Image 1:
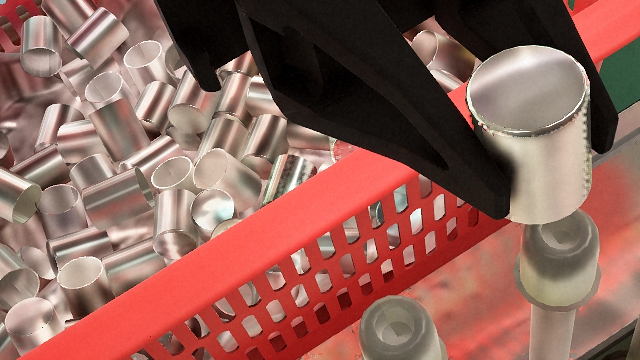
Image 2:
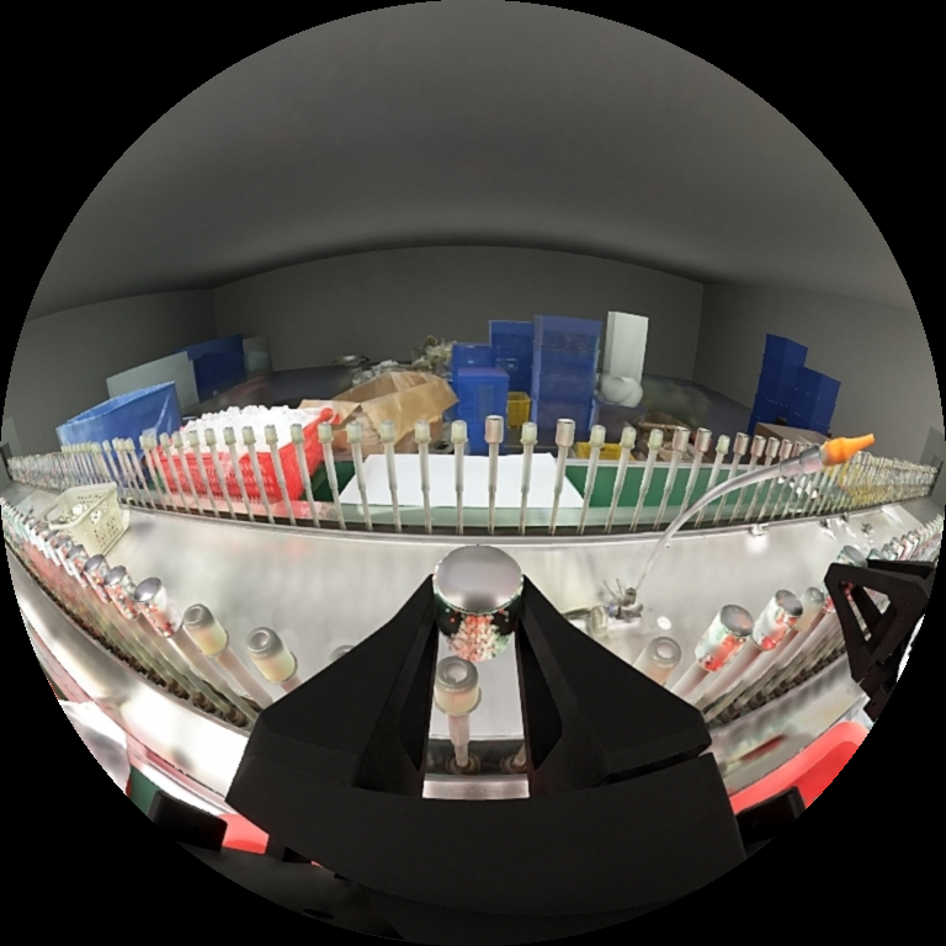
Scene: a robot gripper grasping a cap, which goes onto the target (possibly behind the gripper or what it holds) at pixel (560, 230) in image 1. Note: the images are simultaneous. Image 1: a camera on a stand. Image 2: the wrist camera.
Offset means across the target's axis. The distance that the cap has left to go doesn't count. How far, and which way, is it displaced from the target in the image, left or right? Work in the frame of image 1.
6.6 mm left
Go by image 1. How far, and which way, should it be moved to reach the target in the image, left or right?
6.6 mm right
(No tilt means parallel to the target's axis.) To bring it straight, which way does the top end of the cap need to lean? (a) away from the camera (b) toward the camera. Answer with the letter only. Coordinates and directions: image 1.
b
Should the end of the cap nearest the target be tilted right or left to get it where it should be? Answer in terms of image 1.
left
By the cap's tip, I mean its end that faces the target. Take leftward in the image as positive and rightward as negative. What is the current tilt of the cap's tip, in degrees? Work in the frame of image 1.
-4°
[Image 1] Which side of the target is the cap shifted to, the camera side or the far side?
The camera side, 5.3 mm.
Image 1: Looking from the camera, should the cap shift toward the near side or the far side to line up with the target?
Far side
